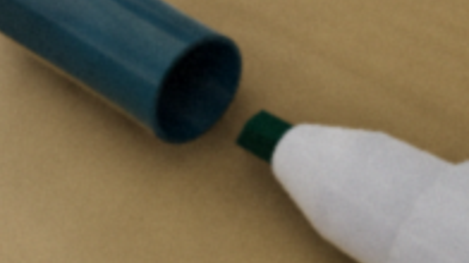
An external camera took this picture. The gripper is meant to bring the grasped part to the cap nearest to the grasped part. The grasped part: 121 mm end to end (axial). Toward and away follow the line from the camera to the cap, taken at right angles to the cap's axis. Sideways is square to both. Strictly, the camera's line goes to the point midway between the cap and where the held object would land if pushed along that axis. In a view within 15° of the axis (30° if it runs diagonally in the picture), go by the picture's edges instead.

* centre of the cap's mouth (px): (198, 91)
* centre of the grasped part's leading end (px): (240, 127)
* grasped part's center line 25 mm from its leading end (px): (443, 243)
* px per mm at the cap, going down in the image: 8.5
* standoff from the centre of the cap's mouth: 6.2 mm
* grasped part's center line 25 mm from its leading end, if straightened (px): (440, 254)
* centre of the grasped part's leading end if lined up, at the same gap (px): (237, 115)
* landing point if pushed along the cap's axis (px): (202, 102)
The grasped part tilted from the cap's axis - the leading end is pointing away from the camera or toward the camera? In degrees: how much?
away, 2 deg
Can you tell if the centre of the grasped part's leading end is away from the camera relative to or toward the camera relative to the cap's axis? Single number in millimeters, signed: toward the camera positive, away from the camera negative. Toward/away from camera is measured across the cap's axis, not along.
-1.9
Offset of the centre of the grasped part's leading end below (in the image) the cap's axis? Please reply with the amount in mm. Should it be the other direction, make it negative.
1.0
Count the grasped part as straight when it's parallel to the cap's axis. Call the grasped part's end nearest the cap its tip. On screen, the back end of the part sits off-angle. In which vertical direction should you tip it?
Down
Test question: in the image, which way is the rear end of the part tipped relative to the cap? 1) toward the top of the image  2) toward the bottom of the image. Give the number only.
1
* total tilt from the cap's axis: 3 deg
